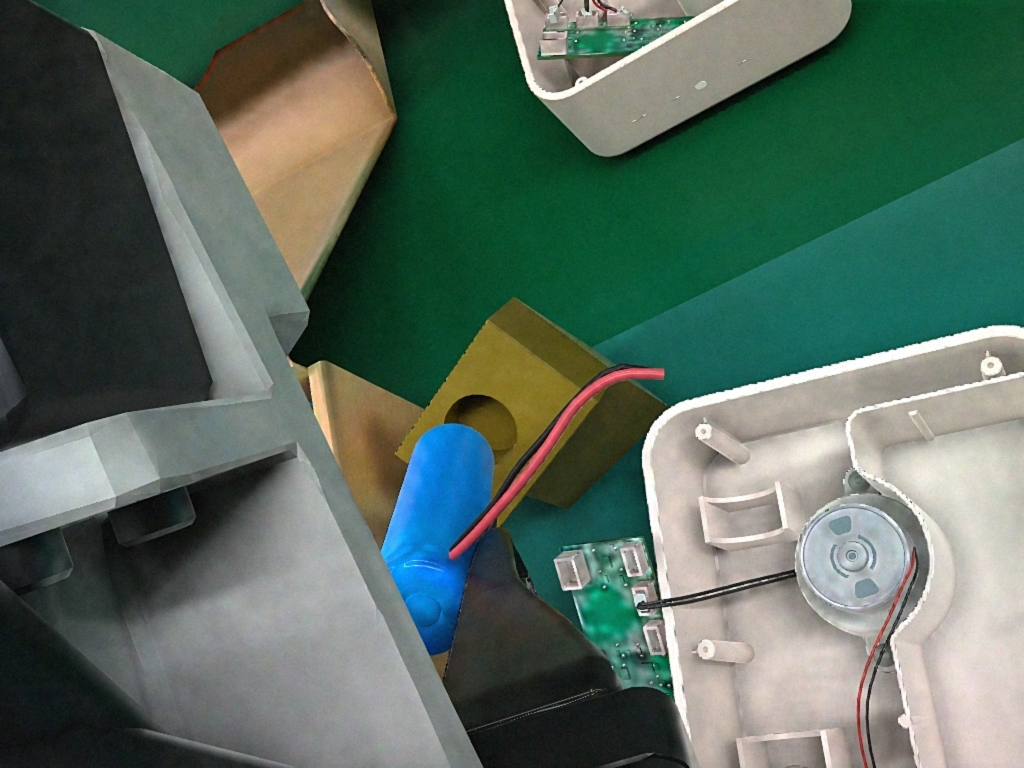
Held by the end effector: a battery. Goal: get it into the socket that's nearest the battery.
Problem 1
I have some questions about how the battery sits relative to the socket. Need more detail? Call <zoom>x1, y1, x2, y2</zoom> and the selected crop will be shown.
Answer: <zoom>200, 280, 650, 730</zoom>
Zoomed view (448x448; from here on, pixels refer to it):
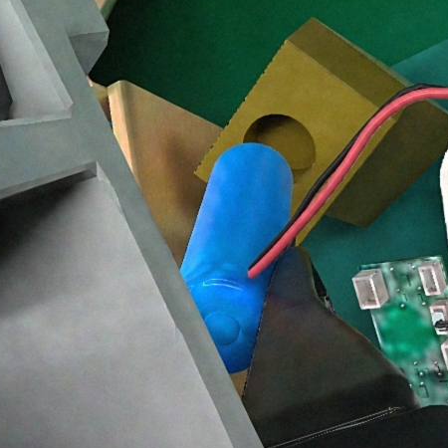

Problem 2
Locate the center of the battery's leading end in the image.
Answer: (252, 179)

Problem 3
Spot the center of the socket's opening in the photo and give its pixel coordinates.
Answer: (279, 150)

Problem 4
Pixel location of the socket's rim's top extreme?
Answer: (278, 113)

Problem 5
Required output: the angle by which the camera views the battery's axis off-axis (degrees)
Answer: 22°

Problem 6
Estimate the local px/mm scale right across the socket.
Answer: 3.9

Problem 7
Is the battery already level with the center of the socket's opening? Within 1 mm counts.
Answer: No

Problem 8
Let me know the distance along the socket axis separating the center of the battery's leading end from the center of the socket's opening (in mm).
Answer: 28.8 mm

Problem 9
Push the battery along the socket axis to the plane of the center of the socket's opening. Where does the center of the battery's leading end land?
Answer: (288, 137)

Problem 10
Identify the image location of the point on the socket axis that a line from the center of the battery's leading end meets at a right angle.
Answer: (241, 194)

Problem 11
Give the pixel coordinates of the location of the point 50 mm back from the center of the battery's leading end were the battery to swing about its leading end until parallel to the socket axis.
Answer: (164, 283)

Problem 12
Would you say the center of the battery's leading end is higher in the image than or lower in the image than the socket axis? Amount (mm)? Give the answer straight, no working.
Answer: Higher, 3.7 mm

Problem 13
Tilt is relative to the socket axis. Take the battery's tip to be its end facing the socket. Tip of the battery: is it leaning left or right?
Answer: Left.
